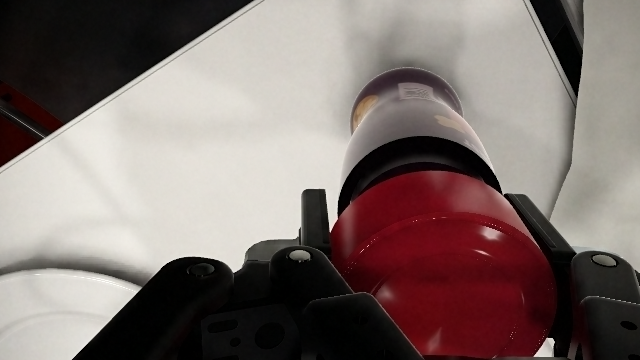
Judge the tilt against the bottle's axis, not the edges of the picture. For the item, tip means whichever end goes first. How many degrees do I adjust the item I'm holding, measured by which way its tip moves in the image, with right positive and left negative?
5°
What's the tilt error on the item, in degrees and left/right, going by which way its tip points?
5° left
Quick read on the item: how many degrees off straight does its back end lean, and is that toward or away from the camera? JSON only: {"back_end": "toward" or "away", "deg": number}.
{"back_end": "away", "deg": 4}
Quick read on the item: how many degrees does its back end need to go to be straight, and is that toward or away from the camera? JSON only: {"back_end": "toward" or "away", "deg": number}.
{"back_end": "toward", "deg": 4}
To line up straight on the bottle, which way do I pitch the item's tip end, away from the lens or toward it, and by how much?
Away from the lens, 4°
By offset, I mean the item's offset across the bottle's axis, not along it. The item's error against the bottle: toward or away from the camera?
Toward
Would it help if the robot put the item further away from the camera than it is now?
Yes
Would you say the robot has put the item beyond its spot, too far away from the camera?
No
